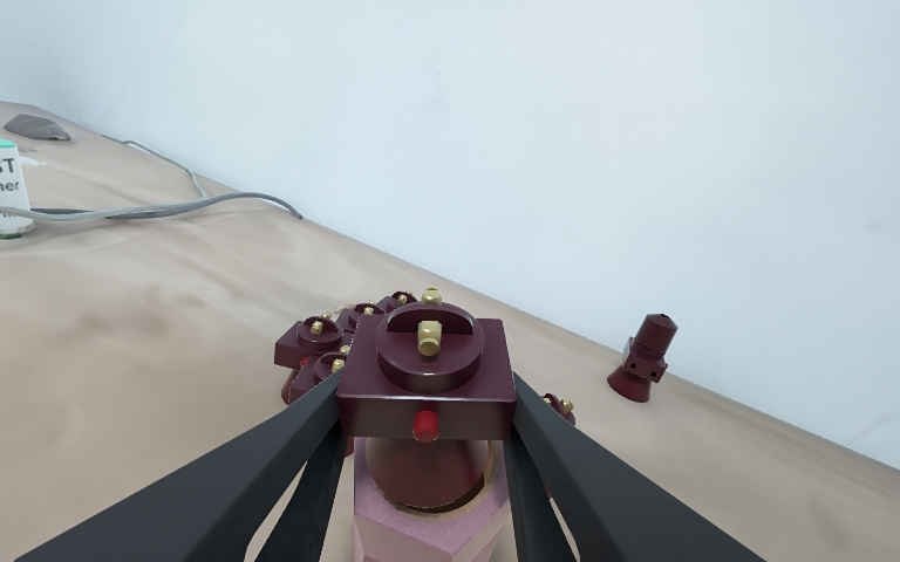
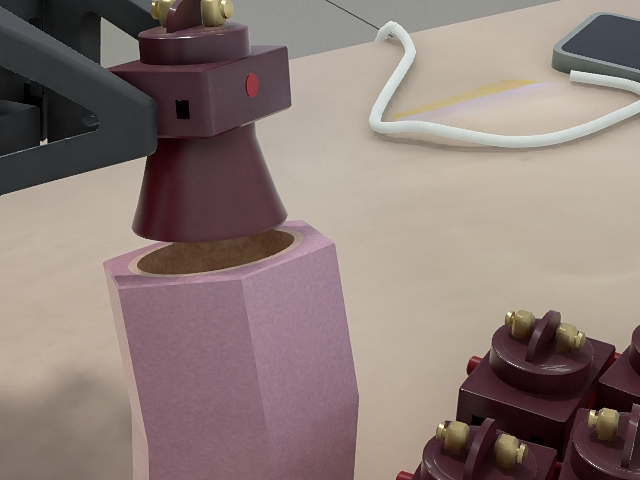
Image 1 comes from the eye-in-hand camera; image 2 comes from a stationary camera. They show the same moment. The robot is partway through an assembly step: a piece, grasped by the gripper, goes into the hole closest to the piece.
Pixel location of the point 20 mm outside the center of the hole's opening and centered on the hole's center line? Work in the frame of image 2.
(203, 182)

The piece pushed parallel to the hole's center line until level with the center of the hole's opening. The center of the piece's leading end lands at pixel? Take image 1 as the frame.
(426, 453)

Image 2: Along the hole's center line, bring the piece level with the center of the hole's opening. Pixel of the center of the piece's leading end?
(214, 248)

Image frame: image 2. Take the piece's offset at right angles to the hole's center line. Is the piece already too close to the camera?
No

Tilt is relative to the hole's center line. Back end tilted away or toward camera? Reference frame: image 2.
toward

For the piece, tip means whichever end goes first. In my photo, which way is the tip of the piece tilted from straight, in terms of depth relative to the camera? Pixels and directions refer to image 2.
Away from the camera

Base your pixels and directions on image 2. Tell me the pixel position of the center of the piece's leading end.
(210, 222)

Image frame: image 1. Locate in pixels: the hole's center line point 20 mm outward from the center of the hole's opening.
(437, 420)

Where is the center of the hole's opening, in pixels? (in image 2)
(215, 251)

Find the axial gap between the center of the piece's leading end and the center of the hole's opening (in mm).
8 mm

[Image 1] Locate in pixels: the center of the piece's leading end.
(427, 443)

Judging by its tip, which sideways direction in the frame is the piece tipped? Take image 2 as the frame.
Left

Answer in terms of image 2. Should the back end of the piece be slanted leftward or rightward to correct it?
It should be slanted leftward.

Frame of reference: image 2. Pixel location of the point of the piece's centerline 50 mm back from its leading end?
(194, 45)

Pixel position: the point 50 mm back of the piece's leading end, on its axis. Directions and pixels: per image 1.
(429, 344)

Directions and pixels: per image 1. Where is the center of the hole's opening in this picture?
(434, 447)

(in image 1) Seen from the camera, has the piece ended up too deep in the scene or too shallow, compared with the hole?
Too shallow

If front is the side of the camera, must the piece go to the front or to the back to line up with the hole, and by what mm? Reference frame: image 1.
To the back, 2 mm.
